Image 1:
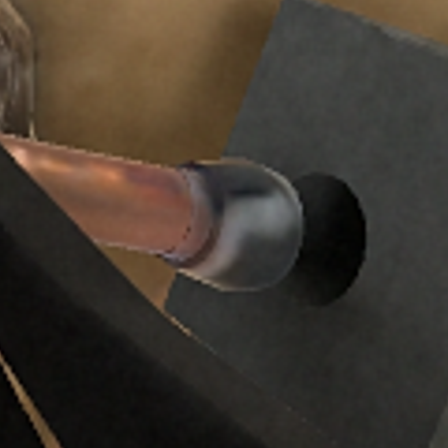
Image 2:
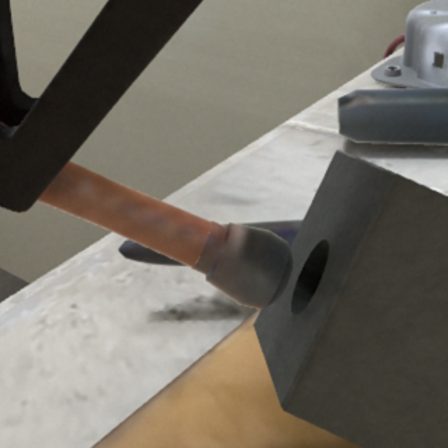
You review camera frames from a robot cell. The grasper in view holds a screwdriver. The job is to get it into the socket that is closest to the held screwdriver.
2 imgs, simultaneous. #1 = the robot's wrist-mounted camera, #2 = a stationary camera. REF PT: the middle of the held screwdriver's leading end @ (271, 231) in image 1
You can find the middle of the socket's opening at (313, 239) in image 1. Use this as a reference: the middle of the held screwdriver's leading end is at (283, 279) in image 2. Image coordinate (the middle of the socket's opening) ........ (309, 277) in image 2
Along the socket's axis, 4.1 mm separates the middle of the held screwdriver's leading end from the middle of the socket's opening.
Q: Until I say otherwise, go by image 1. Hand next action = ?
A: Move the screwdriver 2 mm nearer to the camera. Then push it straight in.
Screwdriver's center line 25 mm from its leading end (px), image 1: (90, 196)
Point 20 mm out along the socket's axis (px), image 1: (177, 213)
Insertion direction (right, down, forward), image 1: [0.81, 0.24, 0.54]
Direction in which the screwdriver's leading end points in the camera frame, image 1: [0.82, 0.23, 0.53]
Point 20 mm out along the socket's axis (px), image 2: (205, 229)
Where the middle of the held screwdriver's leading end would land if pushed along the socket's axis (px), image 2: (304, 289)
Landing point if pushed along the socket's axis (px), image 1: (297, 236)

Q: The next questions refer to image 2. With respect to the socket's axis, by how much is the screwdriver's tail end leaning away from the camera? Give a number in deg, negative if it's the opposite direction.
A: 0

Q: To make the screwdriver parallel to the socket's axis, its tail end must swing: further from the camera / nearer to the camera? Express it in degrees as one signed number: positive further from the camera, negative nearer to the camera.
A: 0
